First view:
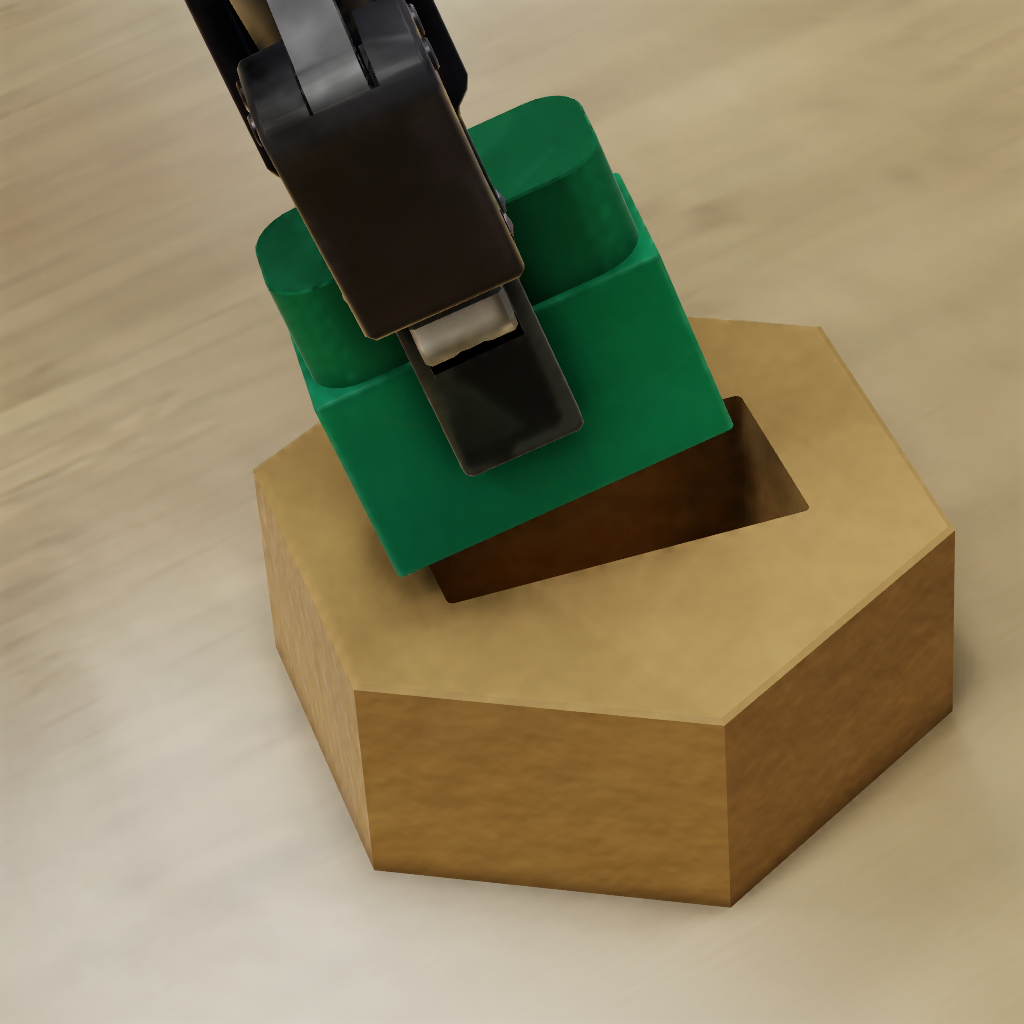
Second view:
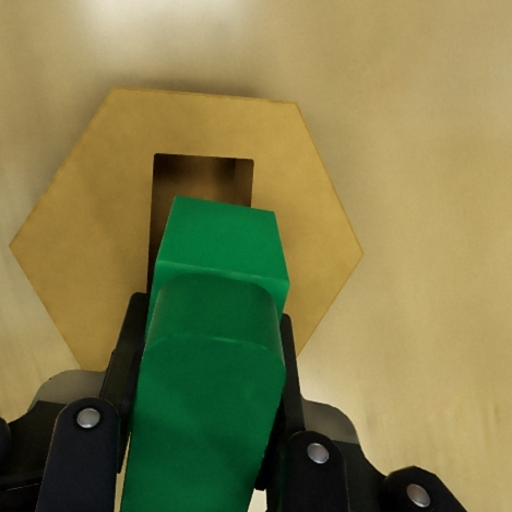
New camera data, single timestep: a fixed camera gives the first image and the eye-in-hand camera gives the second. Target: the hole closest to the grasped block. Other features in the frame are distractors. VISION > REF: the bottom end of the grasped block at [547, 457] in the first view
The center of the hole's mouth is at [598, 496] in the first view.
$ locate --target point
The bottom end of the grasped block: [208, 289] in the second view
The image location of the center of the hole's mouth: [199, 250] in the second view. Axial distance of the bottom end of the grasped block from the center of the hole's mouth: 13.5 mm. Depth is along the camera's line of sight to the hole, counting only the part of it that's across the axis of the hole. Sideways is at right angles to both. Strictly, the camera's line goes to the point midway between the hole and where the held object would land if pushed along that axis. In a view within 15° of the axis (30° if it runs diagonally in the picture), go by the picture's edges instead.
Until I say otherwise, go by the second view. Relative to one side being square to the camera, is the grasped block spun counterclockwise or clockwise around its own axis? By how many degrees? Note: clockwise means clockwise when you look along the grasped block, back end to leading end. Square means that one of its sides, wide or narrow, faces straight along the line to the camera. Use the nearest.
6° clockwise
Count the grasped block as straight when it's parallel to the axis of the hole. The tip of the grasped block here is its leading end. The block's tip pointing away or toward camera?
toward
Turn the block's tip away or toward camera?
away
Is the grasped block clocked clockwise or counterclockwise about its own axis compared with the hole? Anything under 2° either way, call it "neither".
clockwise
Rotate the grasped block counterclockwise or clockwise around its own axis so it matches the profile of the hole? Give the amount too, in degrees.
5° counterclockwise
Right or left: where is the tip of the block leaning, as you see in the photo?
right
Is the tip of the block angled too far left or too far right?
Too far right
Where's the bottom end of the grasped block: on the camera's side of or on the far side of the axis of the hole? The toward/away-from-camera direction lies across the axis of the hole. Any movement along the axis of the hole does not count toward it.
far side
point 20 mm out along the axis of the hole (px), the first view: [592, 408]
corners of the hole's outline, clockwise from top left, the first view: [388, 484], [739, 394], [811, 509], [448, 604]
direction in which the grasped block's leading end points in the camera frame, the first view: [0.36, 0.75, 0.56]
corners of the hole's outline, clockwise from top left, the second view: [153, 152], [254, 159], [241, 341], [143, 342]
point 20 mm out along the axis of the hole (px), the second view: [205, 267]
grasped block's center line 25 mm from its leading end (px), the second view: [204, 343]
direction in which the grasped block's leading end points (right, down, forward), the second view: [0.00, -0.36, 0.93]
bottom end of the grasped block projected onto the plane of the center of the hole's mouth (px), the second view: [203, 276]
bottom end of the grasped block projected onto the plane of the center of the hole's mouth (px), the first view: [551, 517]
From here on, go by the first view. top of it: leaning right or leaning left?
left
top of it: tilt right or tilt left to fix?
right
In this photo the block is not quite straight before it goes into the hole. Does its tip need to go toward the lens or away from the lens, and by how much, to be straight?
Away from the lens, 4°
